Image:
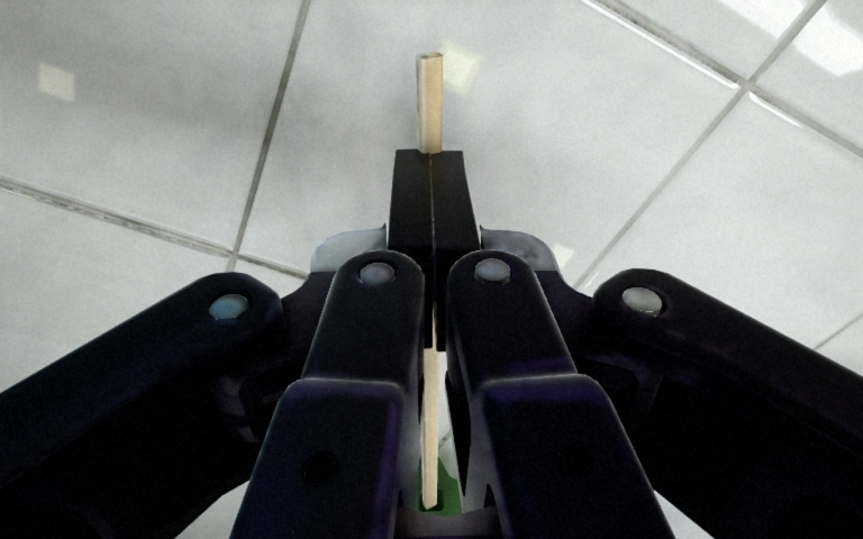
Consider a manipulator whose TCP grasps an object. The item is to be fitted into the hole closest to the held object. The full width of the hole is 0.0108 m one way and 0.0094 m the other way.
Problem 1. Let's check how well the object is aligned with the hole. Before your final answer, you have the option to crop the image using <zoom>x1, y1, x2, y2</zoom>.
<zoom>370, 419, 490, 539</zoom>
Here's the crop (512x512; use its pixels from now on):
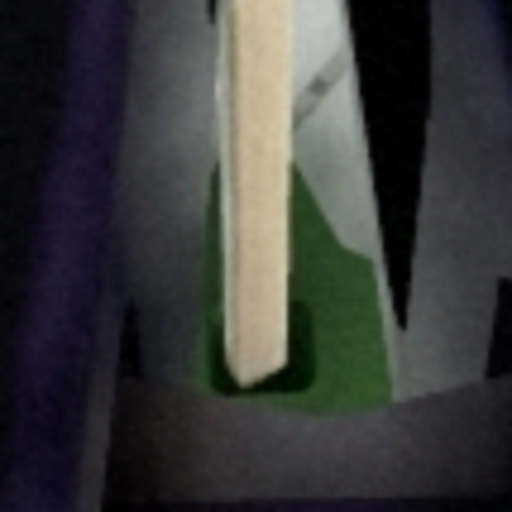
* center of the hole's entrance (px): (261, 347)
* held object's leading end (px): (255, 358)
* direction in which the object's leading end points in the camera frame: [0.00, 0.75, 0.66]
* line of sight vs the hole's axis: 25.9°
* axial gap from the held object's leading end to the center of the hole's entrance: 3.9 mm
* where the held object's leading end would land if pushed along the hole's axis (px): (255, 377)
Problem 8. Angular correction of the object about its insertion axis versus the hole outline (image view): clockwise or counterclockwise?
clockwise
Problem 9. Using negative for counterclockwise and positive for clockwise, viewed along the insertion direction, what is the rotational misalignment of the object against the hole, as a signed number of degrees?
-25.6°
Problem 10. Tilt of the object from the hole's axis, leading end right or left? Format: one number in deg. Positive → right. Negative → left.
-0.2
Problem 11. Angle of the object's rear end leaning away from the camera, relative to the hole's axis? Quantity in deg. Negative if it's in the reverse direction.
-2.0
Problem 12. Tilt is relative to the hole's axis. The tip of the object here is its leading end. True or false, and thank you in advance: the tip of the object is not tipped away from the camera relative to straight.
False
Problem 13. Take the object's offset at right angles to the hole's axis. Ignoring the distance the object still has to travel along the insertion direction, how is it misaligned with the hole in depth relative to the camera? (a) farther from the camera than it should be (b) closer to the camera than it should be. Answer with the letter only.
b
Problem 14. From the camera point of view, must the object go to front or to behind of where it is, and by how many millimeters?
To behind, 3.0 mm
